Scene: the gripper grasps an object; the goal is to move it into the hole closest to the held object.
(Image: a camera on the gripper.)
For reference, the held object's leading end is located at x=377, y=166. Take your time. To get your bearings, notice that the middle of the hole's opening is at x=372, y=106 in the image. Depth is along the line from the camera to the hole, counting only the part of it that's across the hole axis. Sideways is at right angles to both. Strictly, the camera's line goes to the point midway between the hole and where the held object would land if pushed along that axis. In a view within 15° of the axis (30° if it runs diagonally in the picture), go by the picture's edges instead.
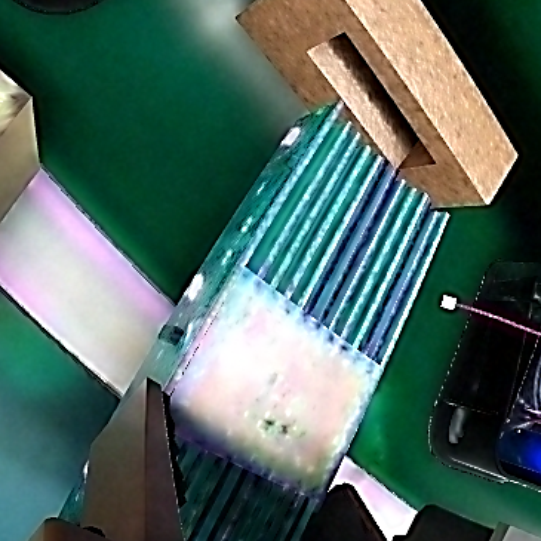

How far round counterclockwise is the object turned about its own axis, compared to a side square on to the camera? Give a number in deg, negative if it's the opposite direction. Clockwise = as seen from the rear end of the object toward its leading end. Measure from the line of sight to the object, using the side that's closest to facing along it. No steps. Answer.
-31
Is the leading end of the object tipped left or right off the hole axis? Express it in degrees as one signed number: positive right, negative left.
-9
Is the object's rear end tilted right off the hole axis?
Yes
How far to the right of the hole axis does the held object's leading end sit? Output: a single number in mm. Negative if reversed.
+15
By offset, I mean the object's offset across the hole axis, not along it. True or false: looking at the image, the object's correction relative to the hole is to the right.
False
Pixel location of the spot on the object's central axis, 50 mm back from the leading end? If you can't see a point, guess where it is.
x=314, y=285
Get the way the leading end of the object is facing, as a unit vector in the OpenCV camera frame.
[0.41, -0.79, 0.45]
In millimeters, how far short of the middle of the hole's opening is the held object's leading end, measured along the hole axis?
22 mm
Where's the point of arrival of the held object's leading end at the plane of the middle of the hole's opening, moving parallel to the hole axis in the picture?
x=408, y=128
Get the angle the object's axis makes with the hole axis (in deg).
9°
